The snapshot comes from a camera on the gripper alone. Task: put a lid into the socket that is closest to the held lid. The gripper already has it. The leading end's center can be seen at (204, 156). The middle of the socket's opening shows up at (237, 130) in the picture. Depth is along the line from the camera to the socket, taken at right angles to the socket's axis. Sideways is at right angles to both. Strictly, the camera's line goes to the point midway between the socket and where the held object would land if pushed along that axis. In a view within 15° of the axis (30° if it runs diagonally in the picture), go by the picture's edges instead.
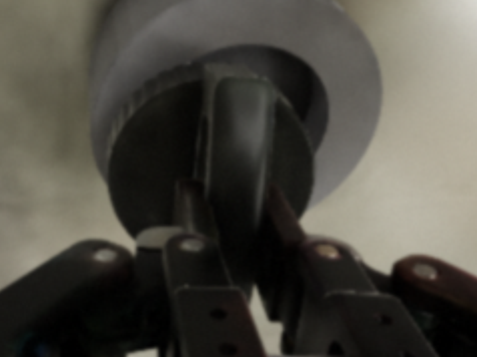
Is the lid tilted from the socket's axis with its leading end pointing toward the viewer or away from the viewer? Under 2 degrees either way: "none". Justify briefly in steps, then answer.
If it were straight, the lid would be seen about 37° from end-on
It's seen about 23° from end-on
Its tail end leans 37 - 23 = 14° toward the viewer, so its leading end points away from the viewer
=> away

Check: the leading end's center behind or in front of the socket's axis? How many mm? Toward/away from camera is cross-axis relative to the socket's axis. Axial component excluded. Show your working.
Leading end at (204, 156), socket at (237, 130)
Gap along the axis ≈ 16.3 mm
Pushed straight in, it lands at (196, 131)
Its miss has a component of 12.2 px toward the viewer
Scale that way ≈ 2.16 px/mm
Offset = 12.2 / 2.16 = 5.6 mm
=> in front, 5.6 mm
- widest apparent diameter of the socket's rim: 187 px
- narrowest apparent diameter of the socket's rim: 151 px
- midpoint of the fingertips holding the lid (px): (222, 211)
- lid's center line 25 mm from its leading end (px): (213, 185)
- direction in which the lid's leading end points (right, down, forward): [-0.02, -0.40, 0.91]
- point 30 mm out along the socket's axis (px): (256, 177)
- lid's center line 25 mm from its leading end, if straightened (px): (217, 200)
